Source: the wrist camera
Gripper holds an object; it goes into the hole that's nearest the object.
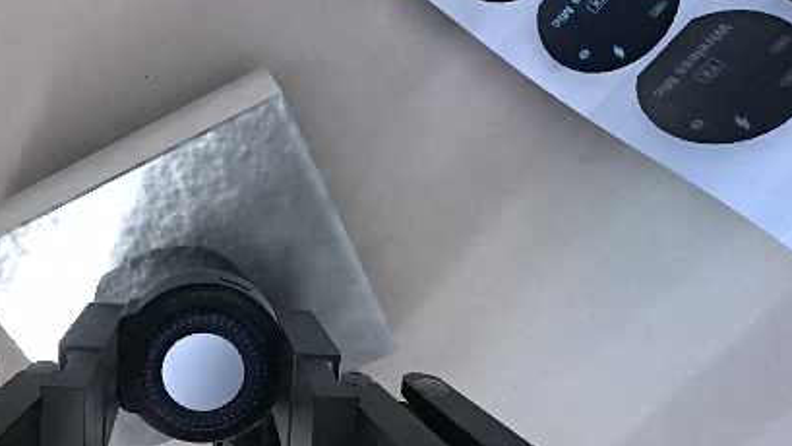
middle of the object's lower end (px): (197, 342)
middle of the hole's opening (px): (176, 316)
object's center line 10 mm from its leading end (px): (197, 366)
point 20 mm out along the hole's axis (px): (169, 387)
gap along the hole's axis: 0.0064 m
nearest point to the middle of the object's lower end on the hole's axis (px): (174, 336)
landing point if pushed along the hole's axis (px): (198, 322)
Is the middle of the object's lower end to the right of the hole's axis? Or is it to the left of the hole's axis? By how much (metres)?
right, 0.0045 m
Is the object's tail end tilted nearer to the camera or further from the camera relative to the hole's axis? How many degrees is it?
nearer, 15 degrees
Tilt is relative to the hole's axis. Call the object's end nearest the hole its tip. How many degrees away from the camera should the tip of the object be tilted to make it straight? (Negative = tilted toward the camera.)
-15°
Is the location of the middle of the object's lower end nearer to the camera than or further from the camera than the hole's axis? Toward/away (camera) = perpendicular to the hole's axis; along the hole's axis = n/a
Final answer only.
further
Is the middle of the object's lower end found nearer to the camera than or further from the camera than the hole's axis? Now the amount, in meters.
further, 0.0012 m
